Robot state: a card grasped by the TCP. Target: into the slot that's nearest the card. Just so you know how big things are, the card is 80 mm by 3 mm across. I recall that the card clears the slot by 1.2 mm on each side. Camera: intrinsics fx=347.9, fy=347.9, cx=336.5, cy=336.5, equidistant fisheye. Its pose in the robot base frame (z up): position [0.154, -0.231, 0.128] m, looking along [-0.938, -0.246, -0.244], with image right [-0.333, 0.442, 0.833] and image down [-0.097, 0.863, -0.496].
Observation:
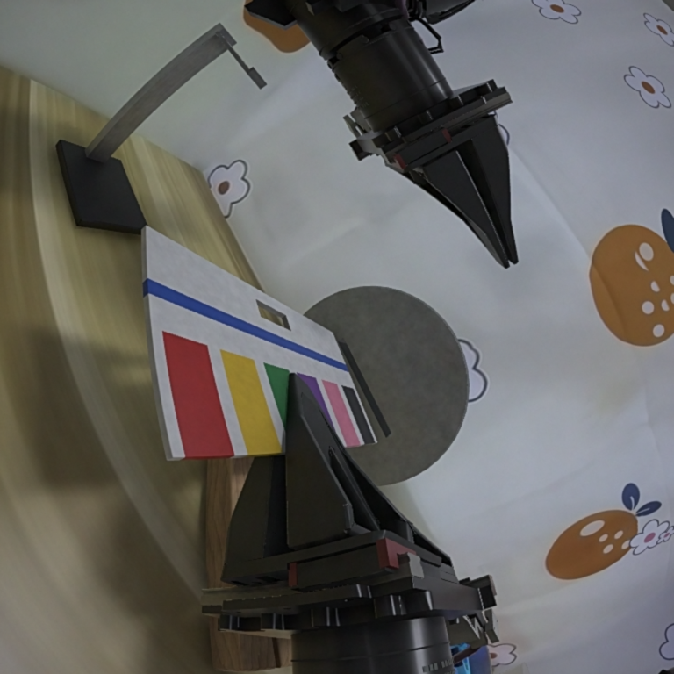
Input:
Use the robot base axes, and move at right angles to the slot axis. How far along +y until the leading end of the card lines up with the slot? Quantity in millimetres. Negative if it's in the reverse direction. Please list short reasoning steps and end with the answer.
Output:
Move right ≈ -1.5 mm, along [0.00, 0.47, 0.88]
Move toward the bottom of the picture ≈ 2.4 mm, along [0.00, 0.88, -0.47]
y: -1.5 × 0.47 + 2.4 × 0.88 = 1.4 mm
Final answer: 1.4

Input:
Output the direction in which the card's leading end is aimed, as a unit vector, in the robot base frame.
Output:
[-0.98, 0.18, 0.02]

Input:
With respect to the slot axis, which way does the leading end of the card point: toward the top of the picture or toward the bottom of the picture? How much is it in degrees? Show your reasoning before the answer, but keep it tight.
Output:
Leading end at [352, 385]
50 mm back along its center line: [315, 375]
If it were straight, that would be at [323, 389]
The difference has a component of 14.3 px toward the top of the picture
At about 1.95 px/mm, that's 14.3 / 1.95 = 7.3 mm
Its tail end leans asin(7.3 / 50) = 8° that way, so its leading end points toward the bottom of the picture
Final answer: 8° down

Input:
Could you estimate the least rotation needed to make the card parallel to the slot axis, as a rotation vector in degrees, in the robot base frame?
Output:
[0, -1, 10]

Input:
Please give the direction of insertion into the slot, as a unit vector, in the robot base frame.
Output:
[-1.00, 0.00, 0.00]

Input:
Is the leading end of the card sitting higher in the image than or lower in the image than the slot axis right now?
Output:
higher

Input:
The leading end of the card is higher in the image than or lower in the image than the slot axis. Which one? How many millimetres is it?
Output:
2.4 mm higher

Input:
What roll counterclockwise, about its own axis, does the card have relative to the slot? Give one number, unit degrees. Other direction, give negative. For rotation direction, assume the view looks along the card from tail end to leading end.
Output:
-1

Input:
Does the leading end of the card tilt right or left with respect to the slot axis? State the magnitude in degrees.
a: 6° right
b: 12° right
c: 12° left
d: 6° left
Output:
a

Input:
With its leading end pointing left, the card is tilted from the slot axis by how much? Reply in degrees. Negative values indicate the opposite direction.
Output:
-6

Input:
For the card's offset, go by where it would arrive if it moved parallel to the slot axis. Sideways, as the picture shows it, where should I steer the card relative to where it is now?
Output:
Further left
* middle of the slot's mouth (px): [364, 387]
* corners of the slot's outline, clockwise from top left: [337, 341], [343, 337], [392, 435], [386, 438]
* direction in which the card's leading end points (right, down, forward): [0.42, 0.24, 0.88]
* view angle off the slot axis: 15°
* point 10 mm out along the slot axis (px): [361, 387]

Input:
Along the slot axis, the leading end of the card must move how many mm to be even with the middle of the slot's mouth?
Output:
Unclear from this far: about 25 to 52 mm. A closer look would settle it.
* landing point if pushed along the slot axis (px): [366, 384]
